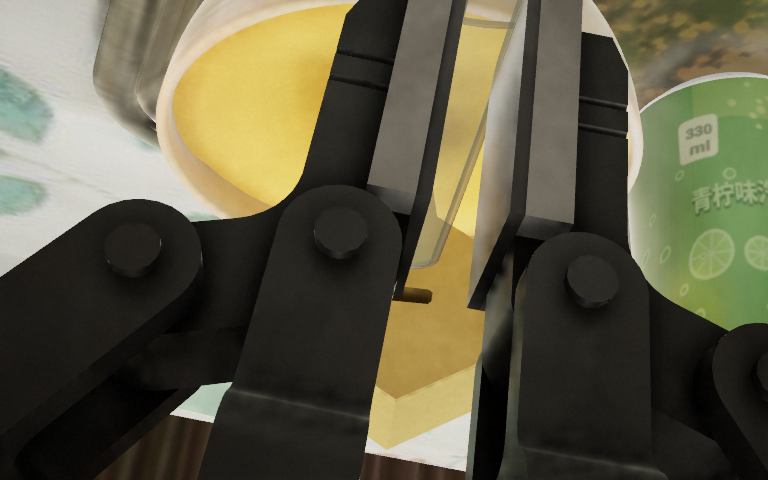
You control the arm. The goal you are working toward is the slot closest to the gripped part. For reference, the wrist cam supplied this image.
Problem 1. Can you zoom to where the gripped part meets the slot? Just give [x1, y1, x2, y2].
[350, 250, 450, 350]
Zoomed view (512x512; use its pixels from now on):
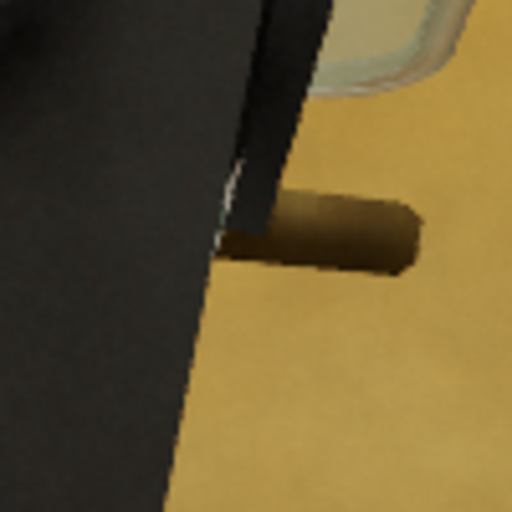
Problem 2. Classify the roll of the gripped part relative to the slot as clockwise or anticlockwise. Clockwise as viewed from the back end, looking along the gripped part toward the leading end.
anticlockwise
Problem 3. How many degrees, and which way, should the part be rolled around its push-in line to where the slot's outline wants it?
4° clockwise.
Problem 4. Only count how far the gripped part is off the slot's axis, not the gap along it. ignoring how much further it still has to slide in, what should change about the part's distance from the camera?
make it farther
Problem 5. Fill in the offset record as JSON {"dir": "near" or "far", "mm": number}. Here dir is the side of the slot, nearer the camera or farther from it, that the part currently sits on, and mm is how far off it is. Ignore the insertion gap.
{"dir": "near", "mm": 2}
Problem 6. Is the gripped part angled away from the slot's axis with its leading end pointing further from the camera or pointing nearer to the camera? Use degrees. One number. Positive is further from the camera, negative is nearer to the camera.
+1
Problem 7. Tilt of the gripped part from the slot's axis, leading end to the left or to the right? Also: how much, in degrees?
left, 4 degrees
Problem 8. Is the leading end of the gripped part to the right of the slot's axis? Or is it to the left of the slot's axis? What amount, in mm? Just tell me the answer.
0 mm
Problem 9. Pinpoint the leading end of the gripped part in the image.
(294, 87)
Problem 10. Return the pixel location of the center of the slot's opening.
(277, 226)
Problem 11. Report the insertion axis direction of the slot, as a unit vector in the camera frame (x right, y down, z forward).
[-0.05, 0.49, 0.87]
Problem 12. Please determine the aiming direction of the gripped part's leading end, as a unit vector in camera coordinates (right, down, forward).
[-0.12, 0.46, 0.88]
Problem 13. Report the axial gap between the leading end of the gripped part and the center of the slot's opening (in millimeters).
16 mm
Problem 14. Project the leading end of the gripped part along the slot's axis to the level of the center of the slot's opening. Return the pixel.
(267, 260)
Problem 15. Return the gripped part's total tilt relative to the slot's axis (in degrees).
4 degrees
